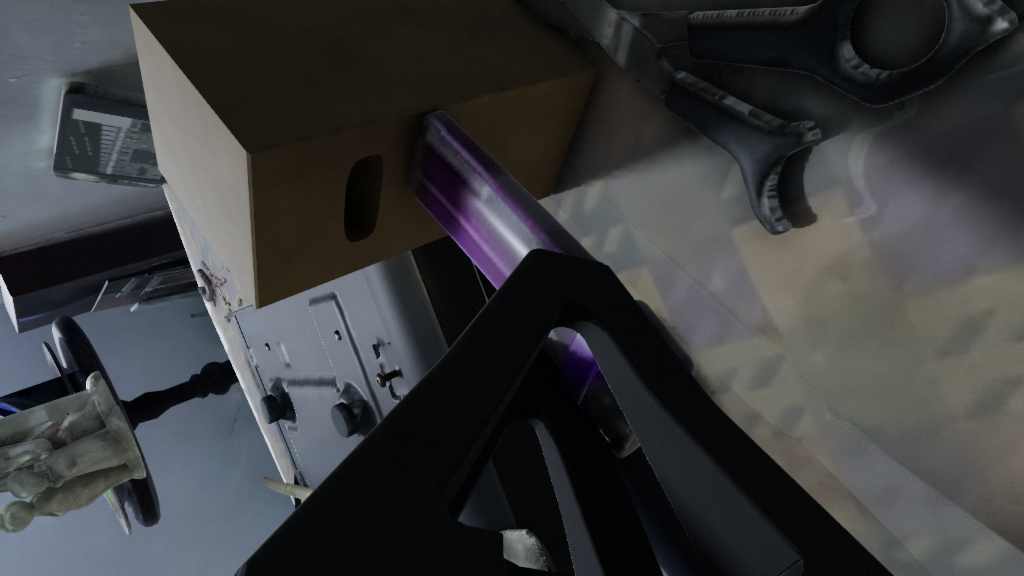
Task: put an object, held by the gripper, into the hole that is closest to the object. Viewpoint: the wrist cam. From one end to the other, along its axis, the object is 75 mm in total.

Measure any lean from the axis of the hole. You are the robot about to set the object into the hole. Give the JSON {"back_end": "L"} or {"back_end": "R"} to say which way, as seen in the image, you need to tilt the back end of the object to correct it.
{"back_end": "R"}

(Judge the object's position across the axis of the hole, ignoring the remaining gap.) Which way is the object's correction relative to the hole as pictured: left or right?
Left

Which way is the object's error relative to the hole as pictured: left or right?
Right

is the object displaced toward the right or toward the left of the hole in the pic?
toward the right

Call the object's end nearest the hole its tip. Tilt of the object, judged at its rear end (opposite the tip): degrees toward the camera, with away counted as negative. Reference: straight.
3°

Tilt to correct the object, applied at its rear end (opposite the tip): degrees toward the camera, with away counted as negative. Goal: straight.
-3°
